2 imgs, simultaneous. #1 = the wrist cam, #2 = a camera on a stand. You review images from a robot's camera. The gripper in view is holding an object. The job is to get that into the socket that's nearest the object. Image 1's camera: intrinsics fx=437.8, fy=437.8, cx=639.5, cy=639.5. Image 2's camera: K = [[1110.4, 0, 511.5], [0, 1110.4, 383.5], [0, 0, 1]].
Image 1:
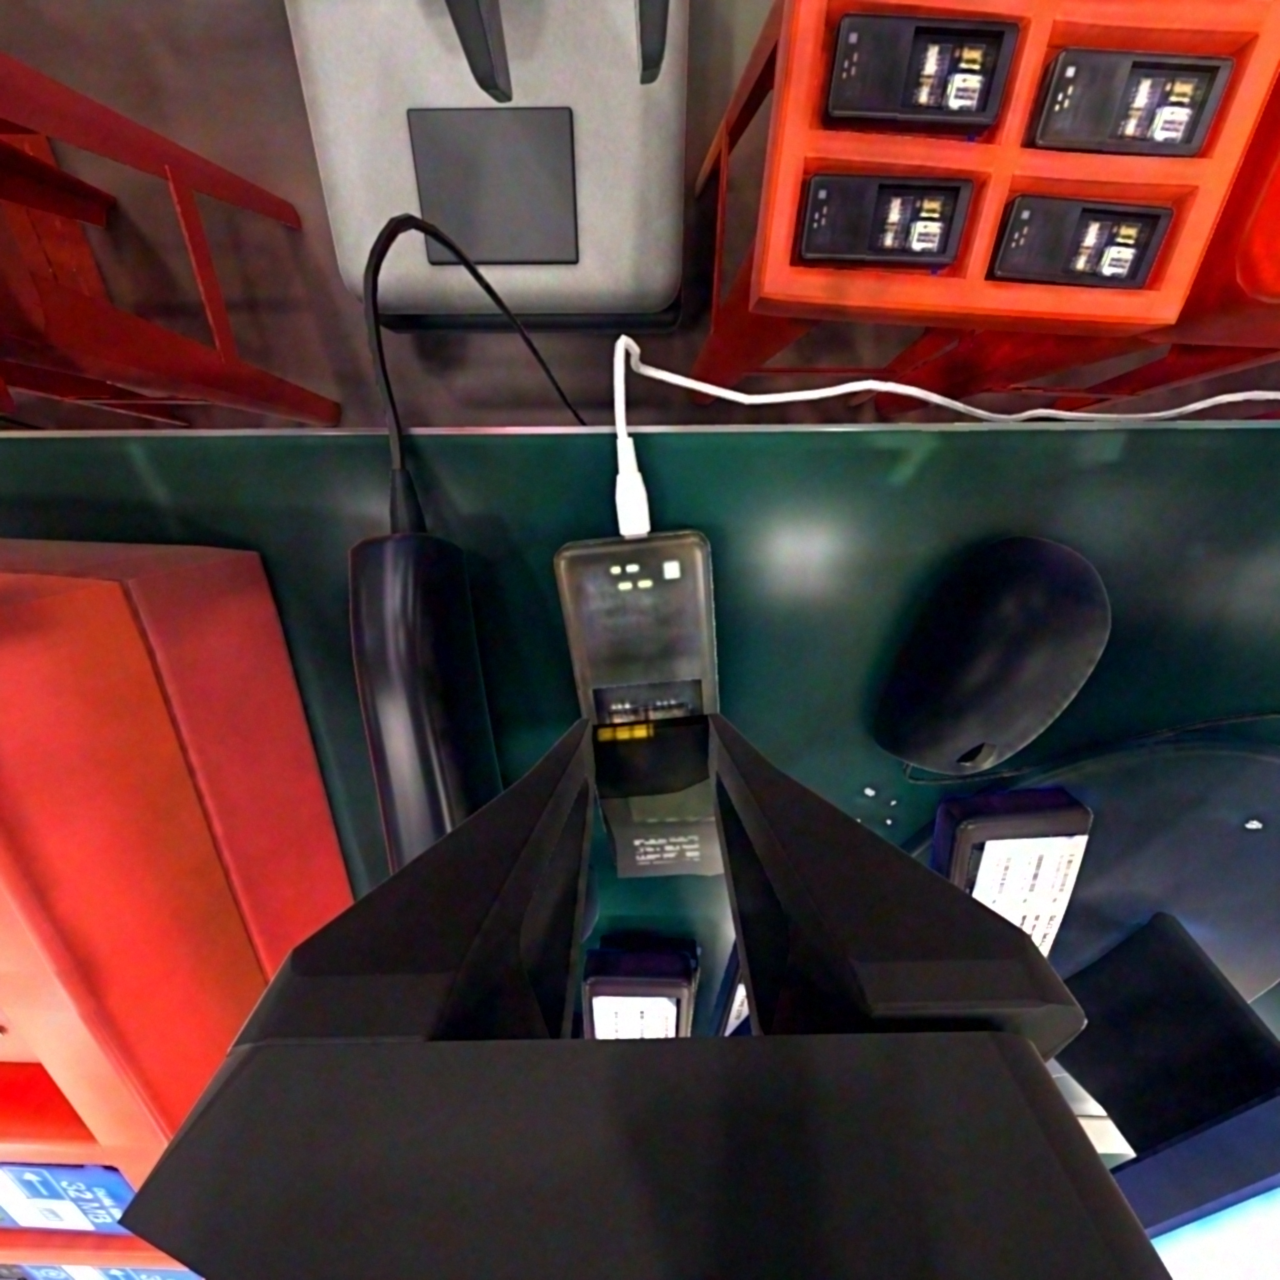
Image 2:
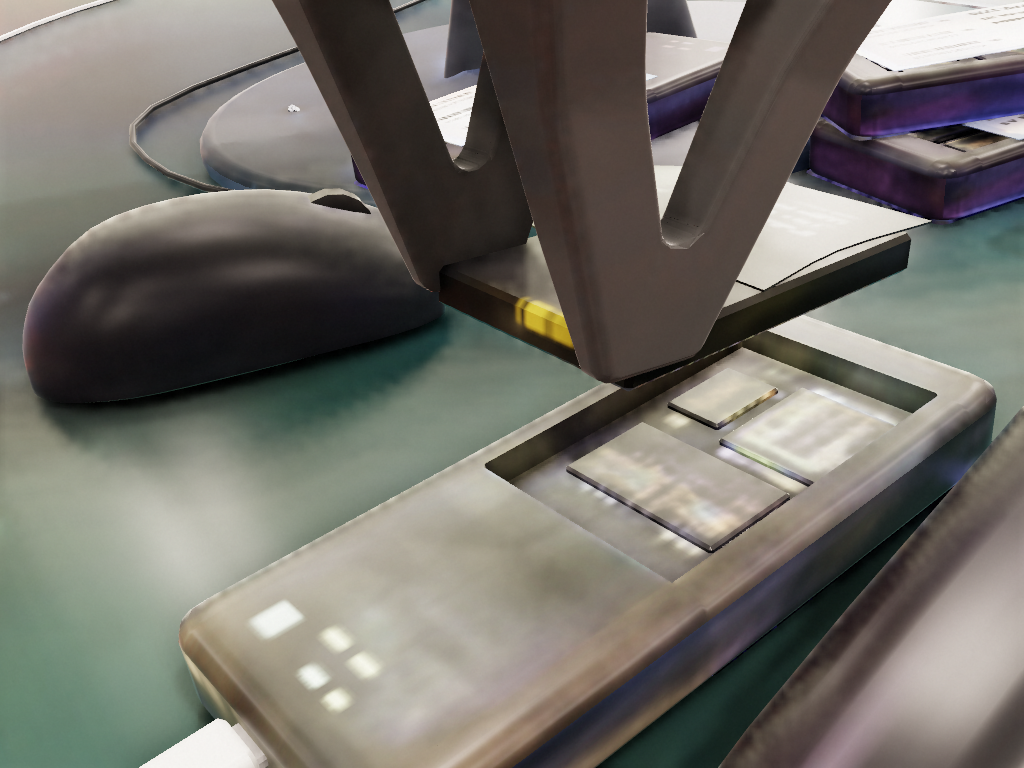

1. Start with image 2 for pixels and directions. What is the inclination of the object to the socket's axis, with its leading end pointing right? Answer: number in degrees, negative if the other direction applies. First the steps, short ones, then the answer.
Leading end at (678,287)
10 mm back along its center line: (681,213)
If it were straight, that would be at (675,215)
The difference has a component of 6.5 px right
At about 8.06 px/mm, that's 6.5 / 8.06 = 0.8 mm
Its back end leans asin(0.8 / 10) = 5° that way, so its leading end points left
Answer: -5
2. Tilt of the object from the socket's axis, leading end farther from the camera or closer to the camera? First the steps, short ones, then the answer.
If it were straight, the object would be seen about 64° from end-on
It's seen about 68° from end-on
Its back end leans 68 - 64 = 4° farther from the camera, so its leading end points closer to the camera
Answer: closer
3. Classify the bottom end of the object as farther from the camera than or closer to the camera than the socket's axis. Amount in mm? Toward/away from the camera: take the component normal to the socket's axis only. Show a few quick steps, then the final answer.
Image 2: leading end at (678,287), socket at (712,429)
Image 1: leading end at (658,789), socket at (654,753)
Let g be the gap along the axis, d the offset away from image 2's camera, and s the offset to the right in image 2
s ≈ -4.1 mm
In image 2 it looks 18.5 mm out along the axis: 0.84 g + 0.55 d + 0.01 s = 18.5
In image 1 it looks 0.7 mm across the axis (right is positive): 0.73 d - 0.68 s = 0.7
Solving: g = 23.9 mm, d = -2.9 mm
Answer: closer, 2.9 mm
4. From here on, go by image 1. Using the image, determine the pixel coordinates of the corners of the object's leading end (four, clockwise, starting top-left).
(585,723), (711,712), (719,844), (615,852)
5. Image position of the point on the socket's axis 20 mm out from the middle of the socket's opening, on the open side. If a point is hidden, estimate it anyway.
(655,793)
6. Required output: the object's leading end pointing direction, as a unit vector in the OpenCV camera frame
[0.01, -0.46, 0.89]
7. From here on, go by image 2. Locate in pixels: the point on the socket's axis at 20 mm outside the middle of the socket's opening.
(710,303)
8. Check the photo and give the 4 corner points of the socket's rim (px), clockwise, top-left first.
(479,466), (741,320), (941,394), (672,584)
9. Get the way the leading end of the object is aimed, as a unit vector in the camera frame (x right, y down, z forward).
[0.02, 0.89, 0.45]
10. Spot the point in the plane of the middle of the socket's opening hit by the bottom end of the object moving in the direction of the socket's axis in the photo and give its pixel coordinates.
(683,441)
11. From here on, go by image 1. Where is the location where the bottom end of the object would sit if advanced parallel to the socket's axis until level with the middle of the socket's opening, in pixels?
(656,742)
